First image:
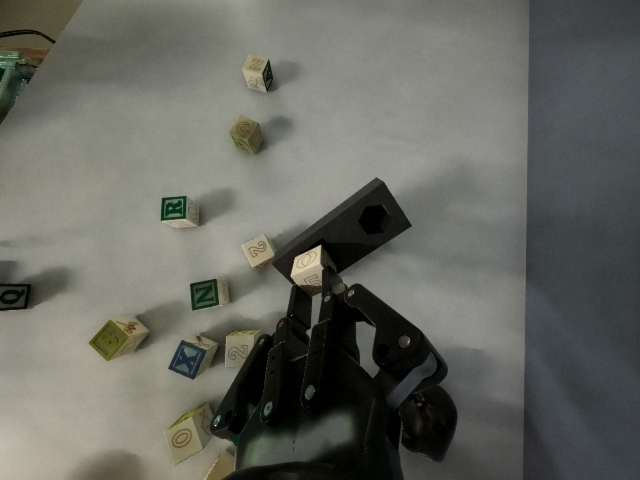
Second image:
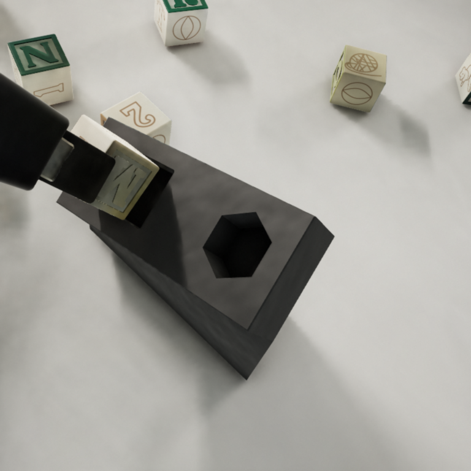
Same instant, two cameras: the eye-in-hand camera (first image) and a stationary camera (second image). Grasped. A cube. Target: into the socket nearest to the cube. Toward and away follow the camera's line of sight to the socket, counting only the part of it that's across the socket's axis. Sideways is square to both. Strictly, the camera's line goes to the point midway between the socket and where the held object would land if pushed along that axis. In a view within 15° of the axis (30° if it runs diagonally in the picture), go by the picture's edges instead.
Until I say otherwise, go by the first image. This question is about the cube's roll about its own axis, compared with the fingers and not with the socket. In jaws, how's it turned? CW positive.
+7.1°

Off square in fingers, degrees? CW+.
+7.1°

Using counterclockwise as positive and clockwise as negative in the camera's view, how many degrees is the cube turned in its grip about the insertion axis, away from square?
-7.1°

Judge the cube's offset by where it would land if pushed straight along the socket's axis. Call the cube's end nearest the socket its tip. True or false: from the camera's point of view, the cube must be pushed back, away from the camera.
False

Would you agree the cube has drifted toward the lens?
No

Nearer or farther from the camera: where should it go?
nearer

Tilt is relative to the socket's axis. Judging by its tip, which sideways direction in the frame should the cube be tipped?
Left

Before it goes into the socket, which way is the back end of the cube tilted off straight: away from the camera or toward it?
The back end is tilted 5.1° away from the camera.

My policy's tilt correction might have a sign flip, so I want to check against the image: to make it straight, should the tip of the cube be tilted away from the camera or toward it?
The tip should be tilted away from the camera.

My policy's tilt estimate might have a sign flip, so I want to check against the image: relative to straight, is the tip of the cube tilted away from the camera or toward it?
The tip is tilted toward the camera.

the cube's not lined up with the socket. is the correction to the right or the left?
to the right

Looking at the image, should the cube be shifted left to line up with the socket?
No

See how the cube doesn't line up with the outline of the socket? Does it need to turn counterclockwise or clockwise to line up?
counterclockwise

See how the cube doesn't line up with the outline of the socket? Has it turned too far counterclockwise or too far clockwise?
clockwise
